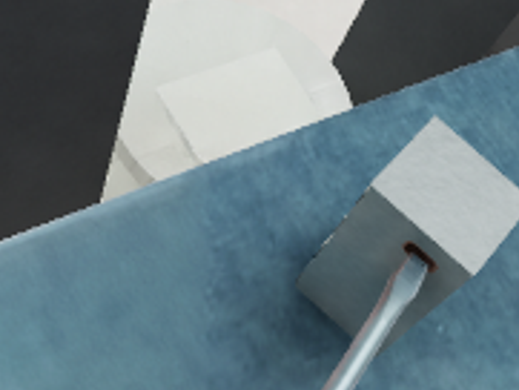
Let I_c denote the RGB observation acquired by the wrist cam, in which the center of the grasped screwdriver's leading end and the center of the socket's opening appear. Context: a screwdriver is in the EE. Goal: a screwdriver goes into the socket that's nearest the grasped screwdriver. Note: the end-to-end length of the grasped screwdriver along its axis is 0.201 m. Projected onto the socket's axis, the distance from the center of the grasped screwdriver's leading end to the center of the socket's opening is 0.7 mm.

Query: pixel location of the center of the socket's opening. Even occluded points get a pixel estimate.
[420, 257]
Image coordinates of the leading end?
[419, 259]
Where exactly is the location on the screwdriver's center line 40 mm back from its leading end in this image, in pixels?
[356, 362]
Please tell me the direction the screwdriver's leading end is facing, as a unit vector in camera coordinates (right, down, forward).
[0.48, -0.66, 0.57]
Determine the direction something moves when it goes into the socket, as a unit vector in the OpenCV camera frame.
[0.61, -0.66, 0.45]
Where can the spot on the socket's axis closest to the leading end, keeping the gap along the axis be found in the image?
[418, 258]
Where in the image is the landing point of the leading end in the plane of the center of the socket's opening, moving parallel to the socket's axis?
[420, 258]
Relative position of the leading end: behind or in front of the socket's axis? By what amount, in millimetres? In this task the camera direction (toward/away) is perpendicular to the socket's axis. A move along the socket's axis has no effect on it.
behind, 0.2 mm
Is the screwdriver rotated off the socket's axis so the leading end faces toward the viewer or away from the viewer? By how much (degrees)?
away, 8°
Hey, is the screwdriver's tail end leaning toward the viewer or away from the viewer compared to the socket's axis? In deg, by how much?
toward, 8°
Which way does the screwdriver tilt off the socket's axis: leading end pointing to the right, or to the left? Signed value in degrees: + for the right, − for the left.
-6
